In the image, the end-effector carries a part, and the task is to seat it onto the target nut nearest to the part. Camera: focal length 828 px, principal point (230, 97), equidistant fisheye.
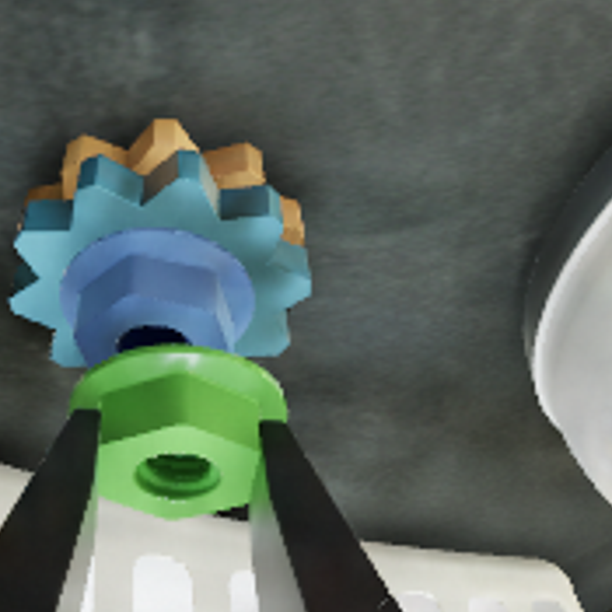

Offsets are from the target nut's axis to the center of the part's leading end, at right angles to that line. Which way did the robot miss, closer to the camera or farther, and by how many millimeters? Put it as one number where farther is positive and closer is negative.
+2.7 mm

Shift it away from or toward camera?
Toward

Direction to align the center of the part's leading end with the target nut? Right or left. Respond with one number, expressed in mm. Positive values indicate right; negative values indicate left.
-4.1

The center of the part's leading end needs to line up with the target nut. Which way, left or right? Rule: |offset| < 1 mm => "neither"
Left

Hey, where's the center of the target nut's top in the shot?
(154, 351)

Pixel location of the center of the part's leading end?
(177, 413)

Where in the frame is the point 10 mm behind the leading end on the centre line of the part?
(177, 465)

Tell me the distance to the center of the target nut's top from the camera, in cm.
13.7 cm

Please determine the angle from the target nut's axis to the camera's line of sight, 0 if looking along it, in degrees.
48.7

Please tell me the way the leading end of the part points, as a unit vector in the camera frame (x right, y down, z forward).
[-0.04, -0.52, 0.85]

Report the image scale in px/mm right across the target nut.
6.1

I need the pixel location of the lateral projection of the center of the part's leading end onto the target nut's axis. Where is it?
(151, 401)

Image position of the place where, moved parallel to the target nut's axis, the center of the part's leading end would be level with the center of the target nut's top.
(178, 363)
